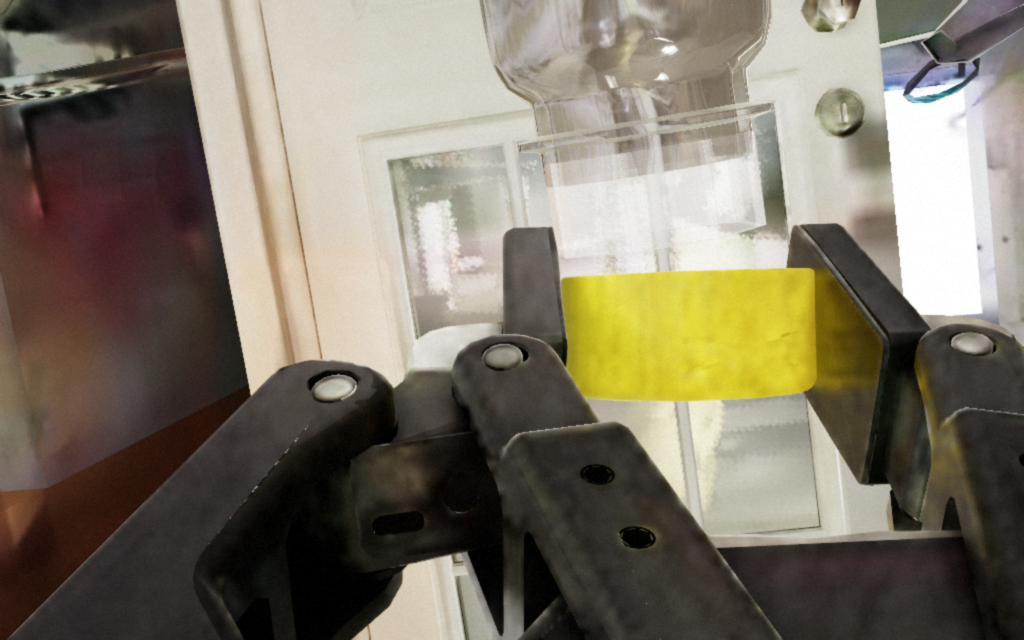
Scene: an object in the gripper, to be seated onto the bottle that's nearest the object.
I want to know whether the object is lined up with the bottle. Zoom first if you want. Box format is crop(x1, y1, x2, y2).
crop(470, 120, 860, 510)
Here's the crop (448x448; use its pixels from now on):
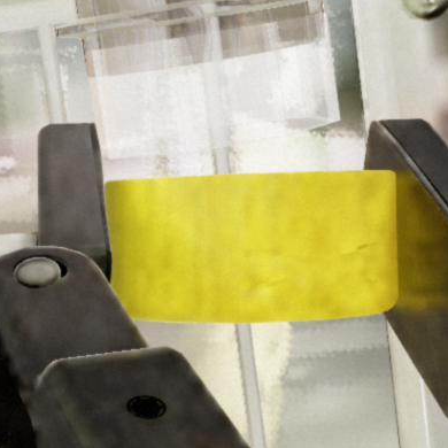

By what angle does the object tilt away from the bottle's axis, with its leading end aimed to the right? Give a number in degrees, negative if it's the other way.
6

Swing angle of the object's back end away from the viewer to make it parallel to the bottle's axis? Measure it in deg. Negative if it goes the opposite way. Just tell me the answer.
8

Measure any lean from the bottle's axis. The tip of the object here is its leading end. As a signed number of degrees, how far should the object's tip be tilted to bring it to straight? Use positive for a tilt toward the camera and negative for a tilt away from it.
+8°

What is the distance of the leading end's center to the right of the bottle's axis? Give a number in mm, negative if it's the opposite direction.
3
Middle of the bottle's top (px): (216, 137)
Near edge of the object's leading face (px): (251, 173)
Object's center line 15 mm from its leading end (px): (251, 301)
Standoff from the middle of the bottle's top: 5 mm
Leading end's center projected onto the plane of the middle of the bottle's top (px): (242, 134)
